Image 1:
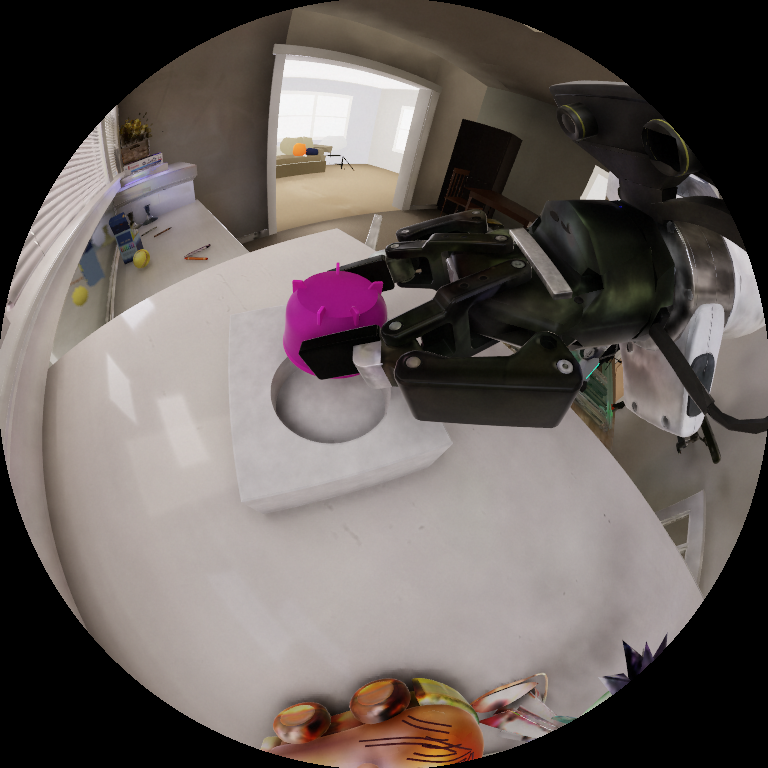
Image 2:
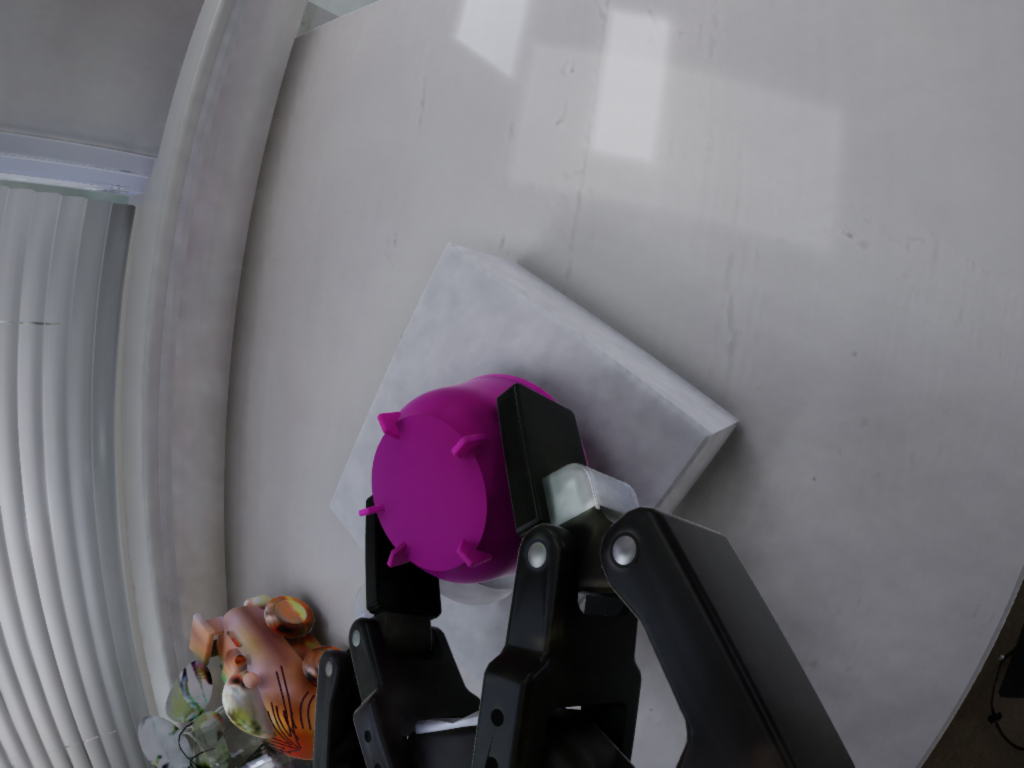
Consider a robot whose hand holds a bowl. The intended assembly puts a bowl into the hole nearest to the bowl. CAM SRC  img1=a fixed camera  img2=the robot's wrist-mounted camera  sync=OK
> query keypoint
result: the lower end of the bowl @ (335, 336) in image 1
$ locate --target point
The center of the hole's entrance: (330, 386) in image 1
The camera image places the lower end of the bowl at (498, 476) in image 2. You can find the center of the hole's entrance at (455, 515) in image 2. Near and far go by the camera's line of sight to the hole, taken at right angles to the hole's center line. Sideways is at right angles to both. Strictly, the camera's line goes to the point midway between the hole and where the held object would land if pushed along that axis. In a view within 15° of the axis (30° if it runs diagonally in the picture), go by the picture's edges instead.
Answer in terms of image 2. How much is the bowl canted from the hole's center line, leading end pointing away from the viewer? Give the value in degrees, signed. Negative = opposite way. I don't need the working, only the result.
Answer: 0.0
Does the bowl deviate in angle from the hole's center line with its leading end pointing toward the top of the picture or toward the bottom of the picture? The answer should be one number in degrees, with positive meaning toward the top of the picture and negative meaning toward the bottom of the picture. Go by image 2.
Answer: -0.7
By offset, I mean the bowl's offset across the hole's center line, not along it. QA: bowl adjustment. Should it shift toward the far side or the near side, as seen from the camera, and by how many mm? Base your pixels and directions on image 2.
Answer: Far side, 27.9 mm
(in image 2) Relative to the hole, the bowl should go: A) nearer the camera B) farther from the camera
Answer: B
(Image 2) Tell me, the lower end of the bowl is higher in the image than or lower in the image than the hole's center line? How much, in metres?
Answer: higher, 0.0081 m
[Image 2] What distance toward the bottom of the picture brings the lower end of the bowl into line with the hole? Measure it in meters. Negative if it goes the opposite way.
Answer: +0.0081
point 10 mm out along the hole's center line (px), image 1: (331, 375)
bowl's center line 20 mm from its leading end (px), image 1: (336, 309)
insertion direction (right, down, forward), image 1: [-0.17, 0.57, 0.80]
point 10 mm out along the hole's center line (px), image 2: (435, 522)
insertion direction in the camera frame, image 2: [0.56, -0.02, 0.83]
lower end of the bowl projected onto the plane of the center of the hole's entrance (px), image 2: (512, 472)
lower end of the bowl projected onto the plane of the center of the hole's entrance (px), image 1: (334, 345)
